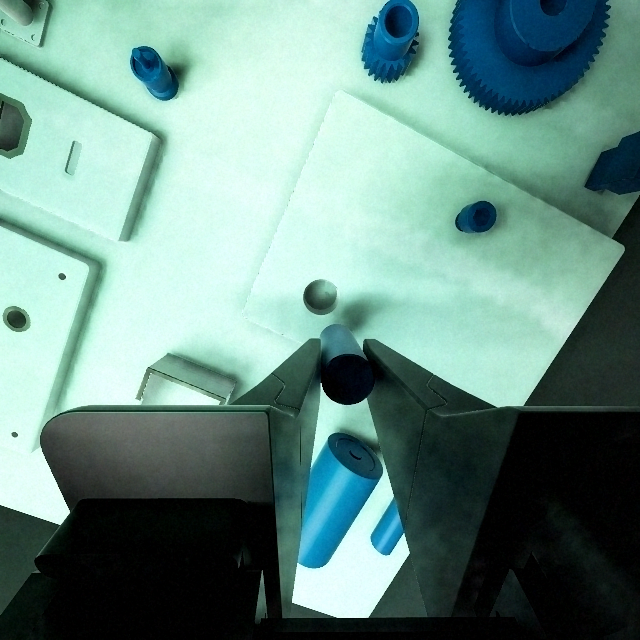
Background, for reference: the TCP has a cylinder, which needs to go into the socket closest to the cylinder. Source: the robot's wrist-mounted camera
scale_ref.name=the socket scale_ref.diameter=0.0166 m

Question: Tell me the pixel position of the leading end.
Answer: (336, 341)
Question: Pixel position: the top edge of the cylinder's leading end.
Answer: (336, 323)
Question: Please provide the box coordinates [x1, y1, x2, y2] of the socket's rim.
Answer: [303, 279, 339, 314]
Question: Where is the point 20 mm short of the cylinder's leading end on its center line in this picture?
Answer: (340, 353)
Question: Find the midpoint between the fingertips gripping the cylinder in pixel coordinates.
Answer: (338, 352)
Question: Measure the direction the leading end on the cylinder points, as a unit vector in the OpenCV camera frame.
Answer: [-0.02, -0.17, 0.99]
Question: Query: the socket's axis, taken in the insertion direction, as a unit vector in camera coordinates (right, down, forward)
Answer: [-0.03, -0.21, 0.98]
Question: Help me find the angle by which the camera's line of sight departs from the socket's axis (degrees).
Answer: 8
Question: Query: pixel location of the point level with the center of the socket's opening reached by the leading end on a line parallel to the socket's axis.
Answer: (334, 334)
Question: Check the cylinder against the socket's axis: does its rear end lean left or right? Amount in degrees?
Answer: 0°
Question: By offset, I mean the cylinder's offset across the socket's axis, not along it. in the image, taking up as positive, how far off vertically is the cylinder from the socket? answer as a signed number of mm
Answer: -18.2 mm
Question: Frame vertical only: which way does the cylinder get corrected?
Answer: Toward the top
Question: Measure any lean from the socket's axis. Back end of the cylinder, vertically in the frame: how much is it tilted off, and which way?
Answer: 3°, up
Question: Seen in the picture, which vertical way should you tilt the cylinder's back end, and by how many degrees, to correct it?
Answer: Down, 3°
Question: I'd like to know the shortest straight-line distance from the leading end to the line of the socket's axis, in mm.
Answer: 19.3
